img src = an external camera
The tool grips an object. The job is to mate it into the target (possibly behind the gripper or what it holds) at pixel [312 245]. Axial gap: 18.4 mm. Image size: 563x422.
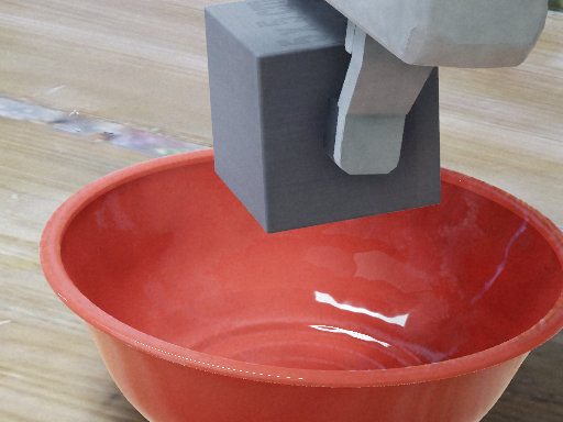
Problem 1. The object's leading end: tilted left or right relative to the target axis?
right
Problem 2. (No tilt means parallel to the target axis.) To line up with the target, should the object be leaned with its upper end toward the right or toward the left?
Its upper end should be leaned toward the right.
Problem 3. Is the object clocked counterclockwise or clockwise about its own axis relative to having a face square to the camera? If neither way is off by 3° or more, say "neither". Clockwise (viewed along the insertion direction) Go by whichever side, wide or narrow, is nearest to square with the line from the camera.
counterclockwise
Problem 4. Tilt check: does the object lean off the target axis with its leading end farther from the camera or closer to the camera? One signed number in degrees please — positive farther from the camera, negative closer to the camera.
-1
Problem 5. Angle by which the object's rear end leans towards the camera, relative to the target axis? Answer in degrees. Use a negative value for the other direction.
-1
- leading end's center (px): x=325, y=188
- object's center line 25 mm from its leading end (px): x=321, y=109
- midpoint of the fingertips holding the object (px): x=318, y=131
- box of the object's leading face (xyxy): [214, 145, 442, 235]
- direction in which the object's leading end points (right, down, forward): [0.05, 0.92, 0.38]
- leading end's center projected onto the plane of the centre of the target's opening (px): x=321, y=243
